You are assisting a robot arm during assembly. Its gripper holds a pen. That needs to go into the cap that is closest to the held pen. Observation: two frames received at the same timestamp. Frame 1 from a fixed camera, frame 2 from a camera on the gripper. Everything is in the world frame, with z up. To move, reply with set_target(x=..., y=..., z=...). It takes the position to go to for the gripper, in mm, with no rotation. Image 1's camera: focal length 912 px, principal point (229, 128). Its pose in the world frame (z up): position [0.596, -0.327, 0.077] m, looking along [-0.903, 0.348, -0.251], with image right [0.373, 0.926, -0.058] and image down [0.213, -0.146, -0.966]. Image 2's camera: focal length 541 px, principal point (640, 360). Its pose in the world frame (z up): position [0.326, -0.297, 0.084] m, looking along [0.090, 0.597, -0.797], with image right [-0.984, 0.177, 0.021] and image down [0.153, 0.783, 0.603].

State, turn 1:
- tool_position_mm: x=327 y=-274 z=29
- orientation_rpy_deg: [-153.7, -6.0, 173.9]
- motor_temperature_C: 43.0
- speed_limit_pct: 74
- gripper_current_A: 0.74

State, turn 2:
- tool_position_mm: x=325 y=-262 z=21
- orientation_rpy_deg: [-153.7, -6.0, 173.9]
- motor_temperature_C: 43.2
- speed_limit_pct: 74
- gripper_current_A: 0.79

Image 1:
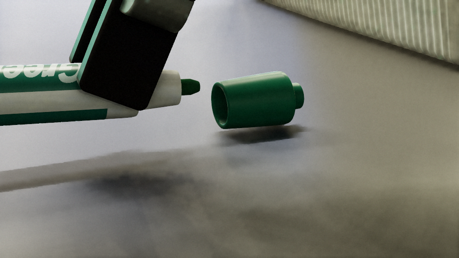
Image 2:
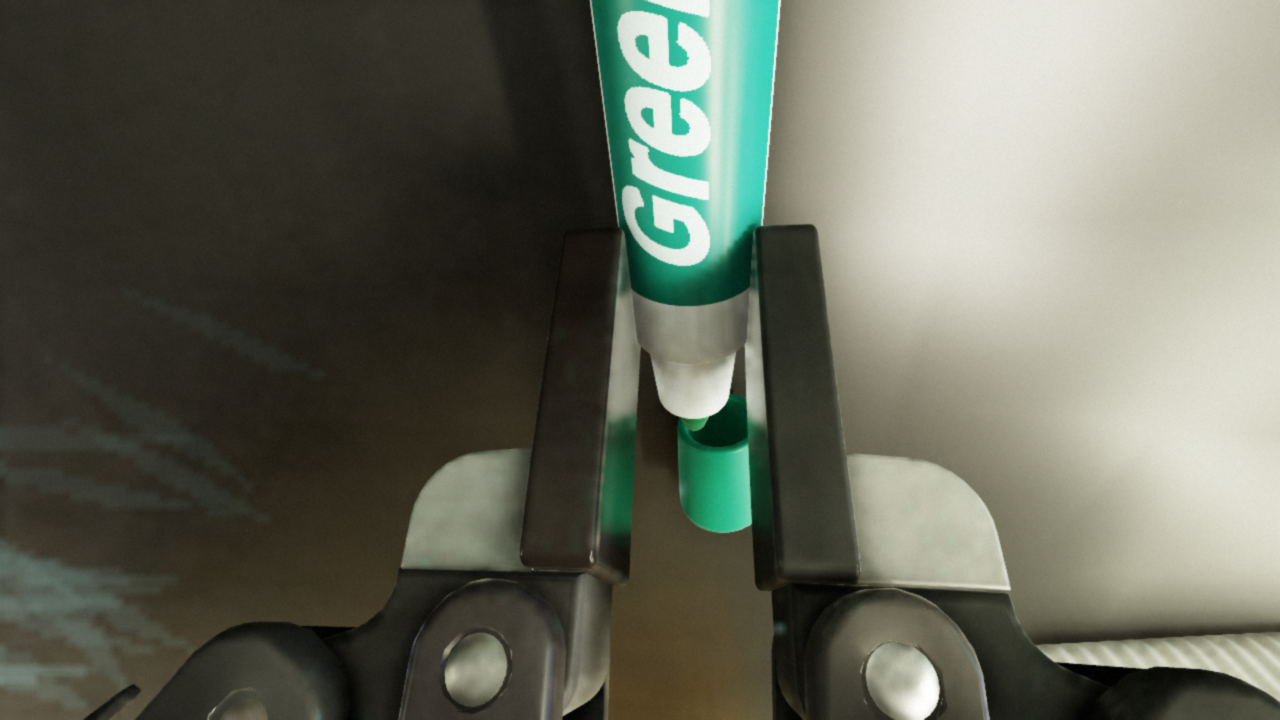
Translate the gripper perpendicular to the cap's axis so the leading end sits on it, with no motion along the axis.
set_target(x=320, y=-262, z=13)
